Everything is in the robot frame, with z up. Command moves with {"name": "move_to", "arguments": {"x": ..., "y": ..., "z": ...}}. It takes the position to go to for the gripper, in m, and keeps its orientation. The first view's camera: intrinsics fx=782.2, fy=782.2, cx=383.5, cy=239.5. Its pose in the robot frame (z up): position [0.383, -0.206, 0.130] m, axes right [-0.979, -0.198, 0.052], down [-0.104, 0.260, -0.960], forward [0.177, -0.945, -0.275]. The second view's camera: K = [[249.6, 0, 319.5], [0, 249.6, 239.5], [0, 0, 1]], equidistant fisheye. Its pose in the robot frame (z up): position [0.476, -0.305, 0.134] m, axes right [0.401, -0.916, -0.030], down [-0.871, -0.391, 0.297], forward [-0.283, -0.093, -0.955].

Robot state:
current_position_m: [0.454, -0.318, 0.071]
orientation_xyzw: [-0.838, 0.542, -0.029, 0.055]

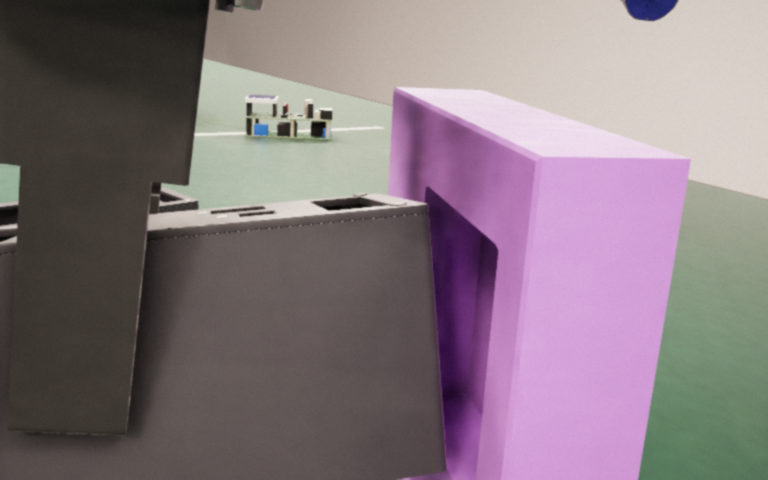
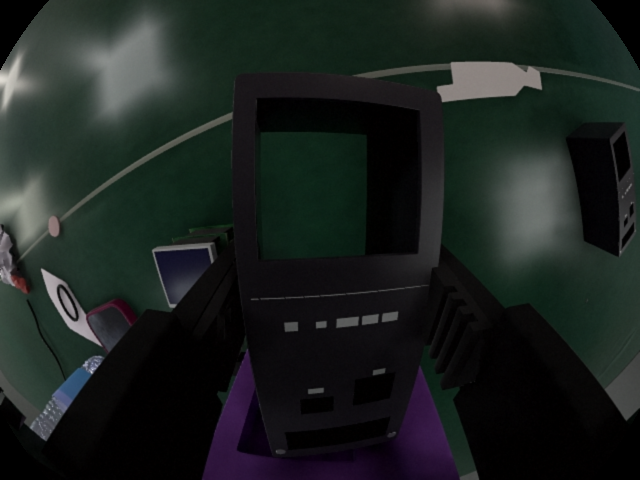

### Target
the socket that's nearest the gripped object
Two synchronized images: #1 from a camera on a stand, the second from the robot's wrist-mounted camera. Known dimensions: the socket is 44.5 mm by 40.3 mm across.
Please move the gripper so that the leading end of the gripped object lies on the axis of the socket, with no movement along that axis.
{"name": "move_to", "arguments": {"x": 0.450, "y": -0.310, "z": 0.071}}
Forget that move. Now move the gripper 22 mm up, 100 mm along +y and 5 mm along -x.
{"name": "move_to", "arguments": {"x": 0.449, "y": -0.218, "z": 0.093}}
